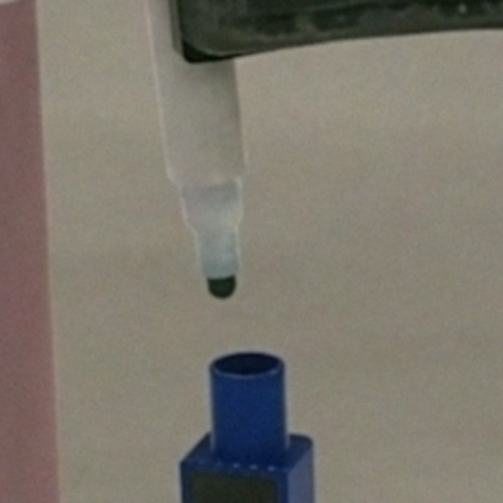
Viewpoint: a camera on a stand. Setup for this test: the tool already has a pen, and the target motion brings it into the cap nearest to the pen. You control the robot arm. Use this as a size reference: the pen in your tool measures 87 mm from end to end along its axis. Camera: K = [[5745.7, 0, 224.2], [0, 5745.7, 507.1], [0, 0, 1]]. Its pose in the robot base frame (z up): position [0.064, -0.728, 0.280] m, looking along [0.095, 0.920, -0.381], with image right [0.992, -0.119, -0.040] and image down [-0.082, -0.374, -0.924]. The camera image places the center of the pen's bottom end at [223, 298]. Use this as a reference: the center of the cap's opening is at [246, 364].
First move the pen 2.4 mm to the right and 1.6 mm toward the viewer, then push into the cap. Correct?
No. Tilt the pen's upper end 4 degrees to the right, pivoting on its bottom. Then make that move, and push it straight in.
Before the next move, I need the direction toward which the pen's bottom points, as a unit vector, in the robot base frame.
[0.08, 0.02, -1.00]
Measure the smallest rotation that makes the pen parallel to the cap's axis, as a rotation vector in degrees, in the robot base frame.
[-1, 4, 0]
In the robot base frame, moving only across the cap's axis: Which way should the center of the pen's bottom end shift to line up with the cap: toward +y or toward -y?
-y
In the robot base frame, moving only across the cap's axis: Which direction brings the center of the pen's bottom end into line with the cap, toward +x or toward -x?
+x
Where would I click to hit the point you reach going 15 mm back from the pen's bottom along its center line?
[208, 177]
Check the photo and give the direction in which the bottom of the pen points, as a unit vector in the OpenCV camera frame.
[0.12, 0.91, 0.41]
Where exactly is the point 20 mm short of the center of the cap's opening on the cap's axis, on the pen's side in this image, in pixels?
[240, 200]
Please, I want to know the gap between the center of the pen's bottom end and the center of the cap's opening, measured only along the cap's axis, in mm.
7.5
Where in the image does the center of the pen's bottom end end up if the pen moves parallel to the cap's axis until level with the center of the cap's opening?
[226, 360]
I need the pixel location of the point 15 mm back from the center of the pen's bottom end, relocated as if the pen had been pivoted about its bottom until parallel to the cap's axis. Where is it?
[218, 175]
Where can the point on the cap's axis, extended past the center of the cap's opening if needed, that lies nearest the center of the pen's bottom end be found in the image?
[244, 302]
